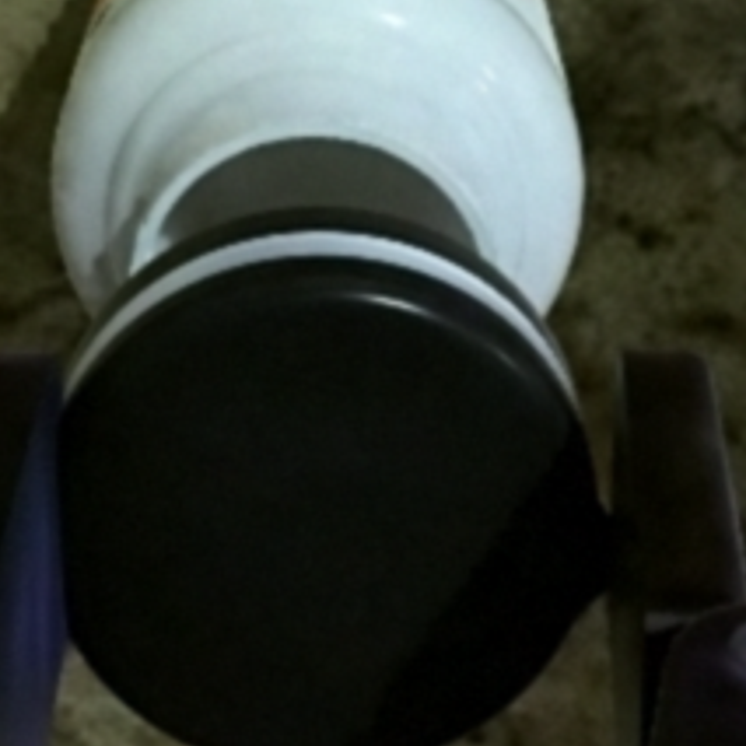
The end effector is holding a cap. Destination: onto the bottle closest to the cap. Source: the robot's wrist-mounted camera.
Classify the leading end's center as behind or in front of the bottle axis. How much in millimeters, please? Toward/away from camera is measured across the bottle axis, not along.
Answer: 2 mm behind

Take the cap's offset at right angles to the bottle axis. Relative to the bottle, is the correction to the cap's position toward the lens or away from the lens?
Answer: Toward the lens

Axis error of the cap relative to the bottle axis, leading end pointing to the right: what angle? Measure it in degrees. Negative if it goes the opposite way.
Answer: -1.1

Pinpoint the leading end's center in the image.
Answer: [317, 448]

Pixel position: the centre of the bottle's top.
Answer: [314, 297]

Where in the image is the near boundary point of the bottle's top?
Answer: [318, 121]

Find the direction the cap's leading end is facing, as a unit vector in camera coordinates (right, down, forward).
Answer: [-0.01, -0.28, 0.96]

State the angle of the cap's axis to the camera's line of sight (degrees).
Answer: 27.2

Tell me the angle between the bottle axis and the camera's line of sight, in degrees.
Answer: 24.1

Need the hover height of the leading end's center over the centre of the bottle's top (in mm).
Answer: 23

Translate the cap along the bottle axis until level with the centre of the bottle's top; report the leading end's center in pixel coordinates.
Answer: [320, 322]

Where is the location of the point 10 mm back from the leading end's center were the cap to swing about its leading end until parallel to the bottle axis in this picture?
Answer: [316, 513]
